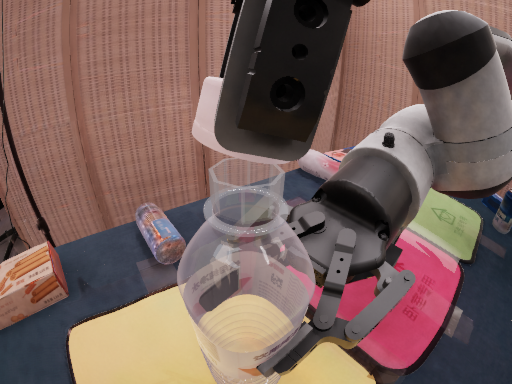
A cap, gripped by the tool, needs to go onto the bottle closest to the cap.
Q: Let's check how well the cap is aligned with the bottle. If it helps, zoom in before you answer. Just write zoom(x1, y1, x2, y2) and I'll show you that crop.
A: zoom(150, 50, 330, 230)
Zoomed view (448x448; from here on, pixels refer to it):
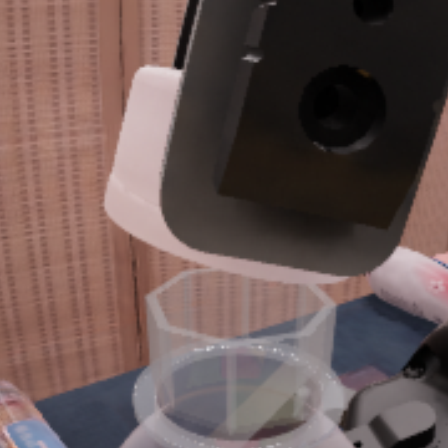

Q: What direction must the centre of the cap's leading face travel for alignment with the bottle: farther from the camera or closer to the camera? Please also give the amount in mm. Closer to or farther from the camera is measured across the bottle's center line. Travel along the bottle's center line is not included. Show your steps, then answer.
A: Lower end at (231, 228), bottle at (240, 299)
Gap along the axis ≈ 11.6 mm
Pushed straight on, it lands at (230, 312)
Its miss has a component of 13.8 px closer to the camera
Scale that way ≈ 3.19 px/mm
Offset = 13.8 / 3.19 = 4.3 mm
Answer: Farther, 4.3 mm

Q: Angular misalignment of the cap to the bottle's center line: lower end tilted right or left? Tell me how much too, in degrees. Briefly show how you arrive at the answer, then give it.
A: Lower end at (231, 228)
10 mm back along its center line: (253, 151)
If it were straight, that would be at (233, 149)
The difference has a component of 20.7 px right
At about 8.45 px/mm, that's 20.7 / 8.45 = 2.4 mm
Its top leans asin(2.4 / 10) = 14° that way, so its lower end points left
Answer: Left, 14 degrees
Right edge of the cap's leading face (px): (352, 261)
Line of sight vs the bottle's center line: 65 degrees
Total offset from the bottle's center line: 4.5 mm
